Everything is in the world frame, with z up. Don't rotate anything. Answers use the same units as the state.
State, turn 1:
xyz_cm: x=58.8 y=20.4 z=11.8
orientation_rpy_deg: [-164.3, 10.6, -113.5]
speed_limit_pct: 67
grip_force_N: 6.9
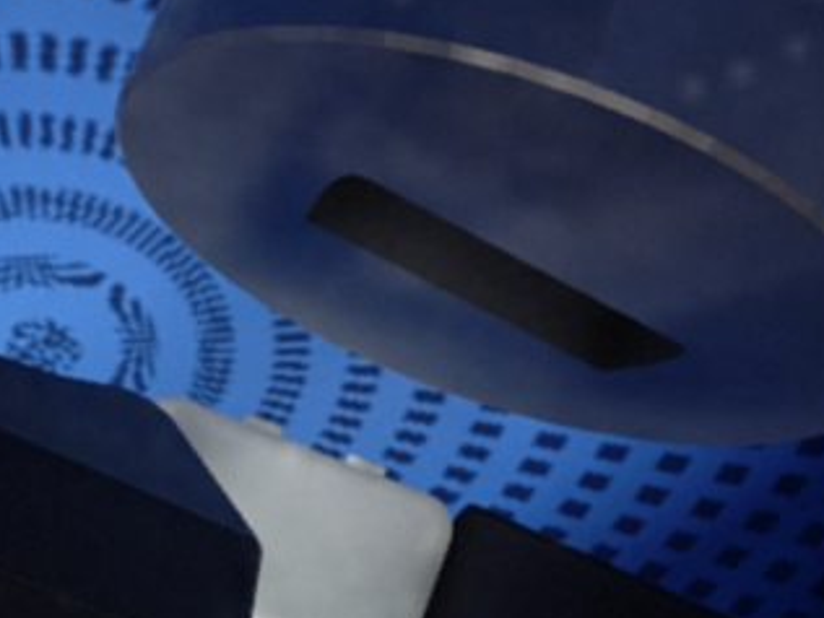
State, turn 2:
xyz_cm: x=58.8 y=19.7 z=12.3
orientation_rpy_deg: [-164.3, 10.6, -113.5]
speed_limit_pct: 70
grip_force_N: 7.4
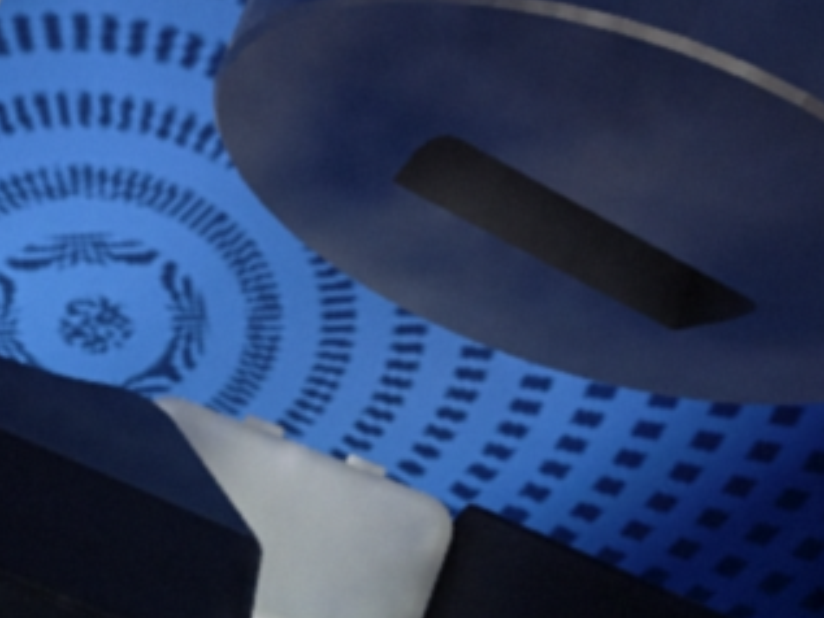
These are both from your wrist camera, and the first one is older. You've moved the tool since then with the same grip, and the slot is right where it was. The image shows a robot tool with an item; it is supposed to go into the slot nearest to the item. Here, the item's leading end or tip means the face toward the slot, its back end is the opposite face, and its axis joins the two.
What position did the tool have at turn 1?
x=58.8 y=20.4 z=11.8
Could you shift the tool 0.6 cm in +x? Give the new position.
x=59.4 y=19.7 z=12.3
